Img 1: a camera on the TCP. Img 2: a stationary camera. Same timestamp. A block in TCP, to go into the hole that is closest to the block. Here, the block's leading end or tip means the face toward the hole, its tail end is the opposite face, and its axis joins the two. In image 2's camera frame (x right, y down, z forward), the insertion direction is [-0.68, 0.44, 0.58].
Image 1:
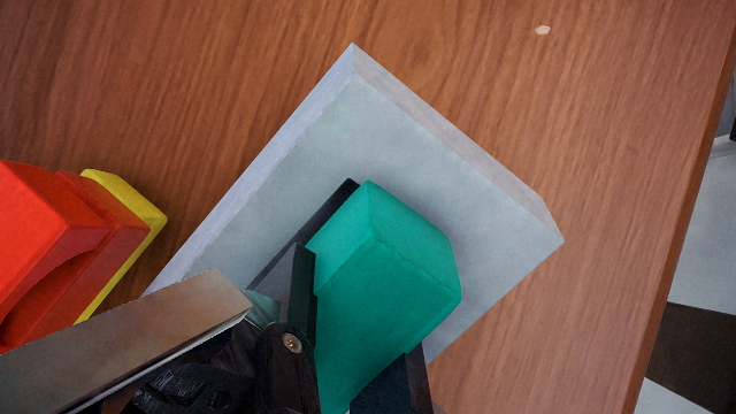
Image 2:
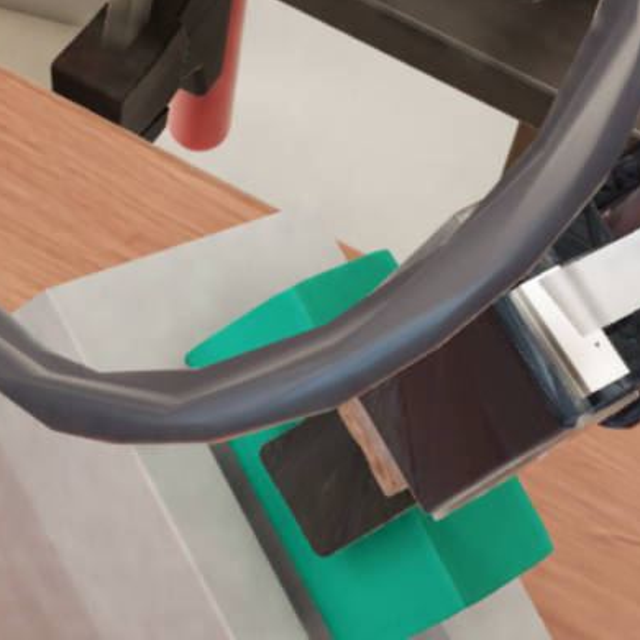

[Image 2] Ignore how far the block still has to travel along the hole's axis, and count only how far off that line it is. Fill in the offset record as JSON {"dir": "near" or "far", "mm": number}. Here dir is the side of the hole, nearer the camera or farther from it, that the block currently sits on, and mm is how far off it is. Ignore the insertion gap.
{"dir": "far", "mm": 2.4}
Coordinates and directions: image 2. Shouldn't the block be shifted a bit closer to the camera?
Yes
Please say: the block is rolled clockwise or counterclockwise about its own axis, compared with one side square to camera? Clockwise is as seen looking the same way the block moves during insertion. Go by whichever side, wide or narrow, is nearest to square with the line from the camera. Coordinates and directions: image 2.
Clockwise
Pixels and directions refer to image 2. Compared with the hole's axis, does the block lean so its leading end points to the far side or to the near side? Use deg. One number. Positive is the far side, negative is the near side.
+1
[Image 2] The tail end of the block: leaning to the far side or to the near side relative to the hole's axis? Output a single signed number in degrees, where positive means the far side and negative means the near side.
-1
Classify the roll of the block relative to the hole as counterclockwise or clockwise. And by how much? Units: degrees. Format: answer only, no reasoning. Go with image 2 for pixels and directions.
1 deg counterclockwise
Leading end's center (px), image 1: (338, 281)
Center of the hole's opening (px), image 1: (320, 287)
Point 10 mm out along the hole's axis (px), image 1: (319, 309)
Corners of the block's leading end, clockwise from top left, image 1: (366, 174), (450, 236), (314, 372), (233, 323)
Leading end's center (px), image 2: (313, 484)
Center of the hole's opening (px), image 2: (316, 517)
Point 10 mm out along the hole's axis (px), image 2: (355, 495)
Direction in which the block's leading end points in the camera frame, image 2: [-0.67, 0.43, 0.60]
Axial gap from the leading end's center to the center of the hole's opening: 0.9 mm
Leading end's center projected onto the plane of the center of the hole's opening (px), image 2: (309, 486)
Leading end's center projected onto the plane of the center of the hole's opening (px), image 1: (338, 279)
